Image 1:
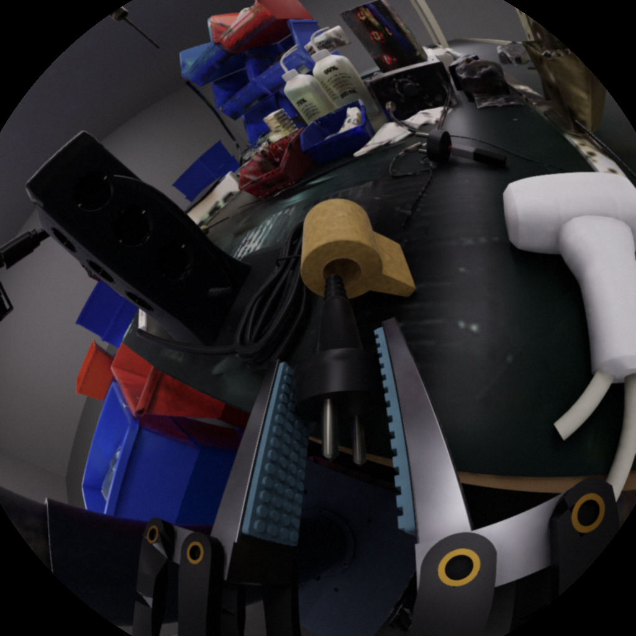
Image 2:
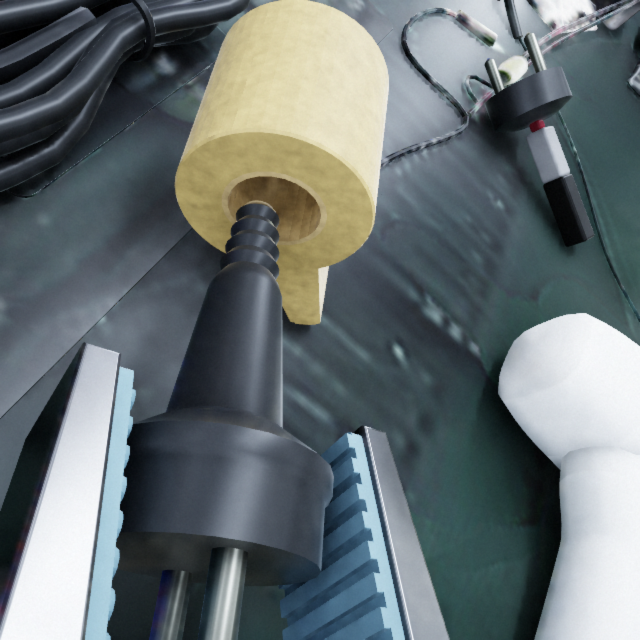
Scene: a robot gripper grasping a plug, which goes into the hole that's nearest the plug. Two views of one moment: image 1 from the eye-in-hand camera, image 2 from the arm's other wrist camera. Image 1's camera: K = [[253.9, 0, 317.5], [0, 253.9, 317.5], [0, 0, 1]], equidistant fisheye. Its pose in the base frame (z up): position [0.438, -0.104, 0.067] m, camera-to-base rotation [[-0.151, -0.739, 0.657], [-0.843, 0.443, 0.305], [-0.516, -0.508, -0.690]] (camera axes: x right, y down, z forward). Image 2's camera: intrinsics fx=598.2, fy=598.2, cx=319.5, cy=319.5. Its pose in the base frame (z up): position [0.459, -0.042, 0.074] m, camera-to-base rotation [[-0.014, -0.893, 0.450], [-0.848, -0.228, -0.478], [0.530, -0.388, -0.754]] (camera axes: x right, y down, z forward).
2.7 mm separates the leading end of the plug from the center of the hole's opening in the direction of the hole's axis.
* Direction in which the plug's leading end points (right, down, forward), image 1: [-0.01, -0.76, 0.65]

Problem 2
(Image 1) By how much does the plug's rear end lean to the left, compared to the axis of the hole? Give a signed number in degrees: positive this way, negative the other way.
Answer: -0.8
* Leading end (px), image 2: (259, 207)
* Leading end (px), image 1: (333, 277)
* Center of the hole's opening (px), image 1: (342, 273)
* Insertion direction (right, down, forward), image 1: [-0.01, -0.80, 0.60]
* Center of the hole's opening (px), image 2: (274, 211)
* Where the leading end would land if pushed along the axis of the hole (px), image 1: (333, 273)
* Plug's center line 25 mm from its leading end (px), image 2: (241, 314)

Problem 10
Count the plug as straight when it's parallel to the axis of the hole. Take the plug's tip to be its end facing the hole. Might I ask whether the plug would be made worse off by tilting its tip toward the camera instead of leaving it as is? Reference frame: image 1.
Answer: No

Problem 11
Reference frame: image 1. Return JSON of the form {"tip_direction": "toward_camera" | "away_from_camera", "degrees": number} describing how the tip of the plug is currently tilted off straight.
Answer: {"tip_direction": "away_from_camera", "degrees": 4.0}
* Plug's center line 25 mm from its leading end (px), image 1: (337, 316)
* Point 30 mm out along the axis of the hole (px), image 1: (347, 323)
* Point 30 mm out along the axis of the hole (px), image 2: (245, 339)

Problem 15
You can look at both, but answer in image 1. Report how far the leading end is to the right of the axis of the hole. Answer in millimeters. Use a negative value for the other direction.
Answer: -4.2
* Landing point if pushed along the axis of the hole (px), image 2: (261, 197)
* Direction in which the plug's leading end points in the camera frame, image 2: [0.06, -0.83, 0.55]
